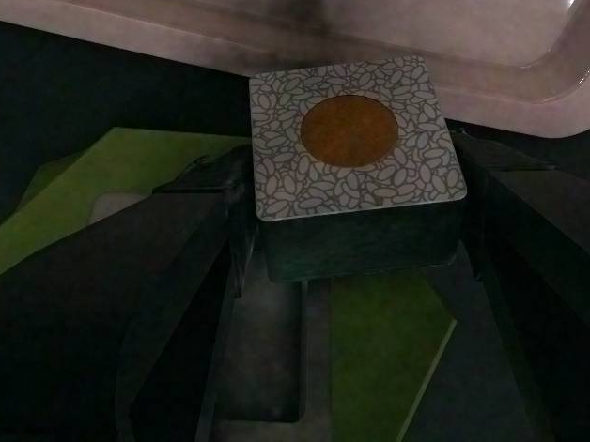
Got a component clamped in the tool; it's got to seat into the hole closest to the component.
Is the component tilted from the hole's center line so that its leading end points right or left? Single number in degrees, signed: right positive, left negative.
10
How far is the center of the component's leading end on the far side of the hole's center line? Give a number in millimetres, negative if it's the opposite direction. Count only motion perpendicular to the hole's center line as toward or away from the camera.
24
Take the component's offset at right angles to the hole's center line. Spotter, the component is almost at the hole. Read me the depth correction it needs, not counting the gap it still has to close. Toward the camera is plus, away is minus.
+24 mm
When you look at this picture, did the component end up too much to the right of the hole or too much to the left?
right
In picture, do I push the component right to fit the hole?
No
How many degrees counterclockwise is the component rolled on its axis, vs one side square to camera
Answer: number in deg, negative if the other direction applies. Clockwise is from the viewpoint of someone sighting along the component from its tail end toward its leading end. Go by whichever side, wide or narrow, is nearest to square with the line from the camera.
7
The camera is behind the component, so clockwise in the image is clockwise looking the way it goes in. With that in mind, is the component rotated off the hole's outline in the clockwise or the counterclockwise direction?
It's rotated off in the counterclockwise direction.
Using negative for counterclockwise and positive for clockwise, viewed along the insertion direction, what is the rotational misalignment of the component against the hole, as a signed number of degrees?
-7°
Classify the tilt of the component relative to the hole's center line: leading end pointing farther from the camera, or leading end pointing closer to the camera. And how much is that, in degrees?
1° farther
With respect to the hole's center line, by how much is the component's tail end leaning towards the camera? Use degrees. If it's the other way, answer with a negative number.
1
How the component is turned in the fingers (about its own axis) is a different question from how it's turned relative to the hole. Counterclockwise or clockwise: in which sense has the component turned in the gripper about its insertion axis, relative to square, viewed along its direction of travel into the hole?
Counterclockwise
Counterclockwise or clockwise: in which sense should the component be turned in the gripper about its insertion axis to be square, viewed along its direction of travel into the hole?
Clockwise
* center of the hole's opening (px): [200, 305]
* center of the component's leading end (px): [350, 196]
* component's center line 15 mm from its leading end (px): [349, 149]
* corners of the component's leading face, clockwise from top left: [258, 139], [417, 121], [458, 263], [267, 288]
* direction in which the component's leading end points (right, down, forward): [0.03, 0.72, 0.70]
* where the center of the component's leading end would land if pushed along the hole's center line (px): [344, 219]
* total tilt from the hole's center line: 10°
